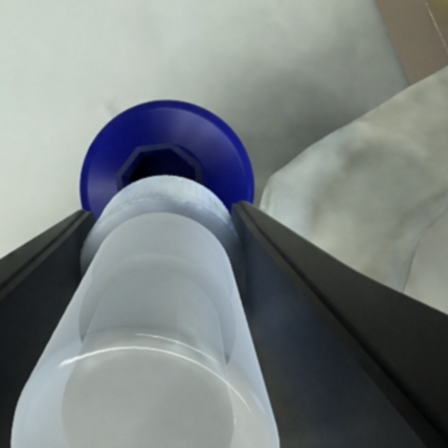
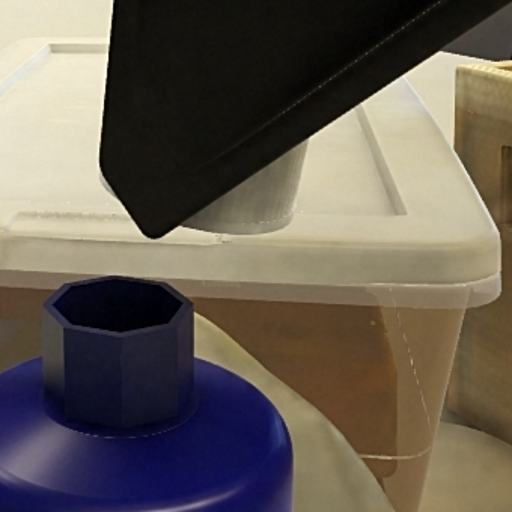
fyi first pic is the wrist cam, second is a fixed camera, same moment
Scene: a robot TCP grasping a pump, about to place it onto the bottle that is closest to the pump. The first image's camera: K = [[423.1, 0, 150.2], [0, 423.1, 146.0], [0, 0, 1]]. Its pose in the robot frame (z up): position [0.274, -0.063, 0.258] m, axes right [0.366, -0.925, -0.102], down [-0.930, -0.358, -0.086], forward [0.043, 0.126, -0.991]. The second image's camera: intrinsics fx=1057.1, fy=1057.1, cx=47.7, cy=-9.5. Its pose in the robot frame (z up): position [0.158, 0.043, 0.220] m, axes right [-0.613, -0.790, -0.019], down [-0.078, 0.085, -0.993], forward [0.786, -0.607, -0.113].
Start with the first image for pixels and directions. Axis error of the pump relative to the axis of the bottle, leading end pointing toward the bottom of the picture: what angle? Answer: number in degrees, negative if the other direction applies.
-11
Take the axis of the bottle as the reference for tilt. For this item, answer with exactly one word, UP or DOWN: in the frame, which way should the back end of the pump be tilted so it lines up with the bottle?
UP
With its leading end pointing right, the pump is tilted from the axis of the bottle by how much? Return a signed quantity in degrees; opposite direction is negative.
-2
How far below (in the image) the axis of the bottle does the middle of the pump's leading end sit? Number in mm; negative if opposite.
11.2
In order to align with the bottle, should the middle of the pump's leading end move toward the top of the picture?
Yes
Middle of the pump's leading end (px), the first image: (165, 245)
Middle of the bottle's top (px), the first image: (159, 186)
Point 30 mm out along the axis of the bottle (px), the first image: (145, 188)
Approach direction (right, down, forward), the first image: [0.10, 0.09, 0.99]
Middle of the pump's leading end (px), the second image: (195, 192)
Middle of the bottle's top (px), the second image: (117, 304)
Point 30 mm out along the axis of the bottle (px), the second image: (114, 103)
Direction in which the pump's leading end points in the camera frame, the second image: [-0.16, 0.97, 0.18]
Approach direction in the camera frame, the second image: [0.02, 0.99, 0.11]
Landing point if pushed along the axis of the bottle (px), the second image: (195, 312)
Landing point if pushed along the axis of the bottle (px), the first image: (170, 234)
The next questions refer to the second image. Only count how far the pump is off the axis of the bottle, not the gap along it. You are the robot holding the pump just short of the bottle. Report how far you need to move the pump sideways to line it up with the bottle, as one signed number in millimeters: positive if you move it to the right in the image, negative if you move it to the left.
-11.3 mm
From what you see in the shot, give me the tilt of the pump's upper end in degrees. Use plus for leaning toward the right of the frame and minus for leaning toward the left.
11°
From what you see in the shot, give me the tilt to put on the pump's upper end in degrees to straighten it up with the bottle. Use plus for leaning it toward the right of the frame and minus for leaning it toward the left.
-11°
